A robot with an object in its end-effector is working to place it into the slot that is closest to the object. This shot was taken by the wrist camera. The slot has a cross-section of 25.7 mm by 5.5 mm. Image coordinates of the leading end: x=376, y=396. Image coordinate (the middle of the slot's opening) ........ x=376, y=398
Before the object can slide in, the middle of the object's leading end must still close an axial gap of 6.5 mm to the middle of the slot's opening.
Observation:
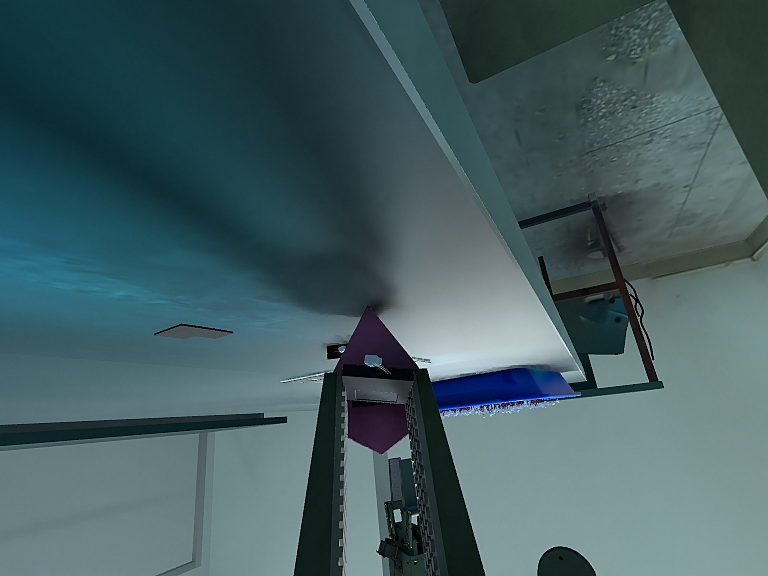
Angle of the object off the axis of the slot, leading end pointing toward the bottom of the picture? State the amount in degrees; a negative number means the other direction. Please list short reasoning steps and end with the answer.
Leading end at x=376, y=396
30 mm back along its center line: x=378, y=372
If it were straight, that would be at x=369, y=391
The difference has a component of 19.5 px toward the top of the picture
At about 3.02 px/mm, that's 19.5 / 3.02 = 6.5 mm
Its tail end leans asin(6.5 / 30) = 13° that way, so its leading end points toward the bottom of the picture
So: 13

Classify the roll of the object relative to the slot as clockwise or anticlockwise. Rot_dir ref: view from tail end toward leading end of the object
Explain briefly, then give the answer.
Across its leading end, its midline runs from x=346, y=394 to x=406, y=398
Matched to the slot, that would run from x=346, y=399 to x=405, y=393
So it's rolled about 10° clockwise
So: Clockwise

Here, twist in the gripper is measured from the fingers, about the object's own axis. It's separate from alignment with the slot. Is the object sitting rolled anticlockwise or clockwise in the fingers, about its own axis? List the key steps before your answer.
Across its leading end, its midline runs from x=346, y=394 to x=406, y=398
Square in the fingers, that would run from x=346, y=398 to x=406, y=395
So it's rolled about 7° clockwise
So: Clockwise

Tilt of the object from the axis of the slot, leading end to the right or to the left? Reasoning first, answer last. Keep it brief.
Leading end at x=376, y=396
30 mm back along its center line: x=378, y=372
If it were straight, that would be at x=369, y=391
The difference has a component of 8.7 px to the right
At about 2.93 px/mm, that's 8.7 / 2.93 = 3.0 mm
Its tail end leans asin(3.0 / 30) = 6° that way, so its leading end points to the left
So: Left

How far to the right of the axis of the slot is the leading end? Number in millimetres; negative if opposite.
0.3

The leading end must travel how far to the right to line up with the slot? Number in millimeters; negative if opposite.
-0.3

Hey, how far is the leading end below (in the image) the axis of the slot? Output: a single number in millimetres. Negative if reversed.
-0.3
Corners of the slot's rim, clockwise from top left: x=346, y=395, x=405, y=388, x=407, y=401, x=347, y=408
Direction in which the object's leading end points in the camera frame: [-0.04, 0.52, 0.85]
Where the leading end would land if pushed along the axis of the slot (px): x=377, y=397
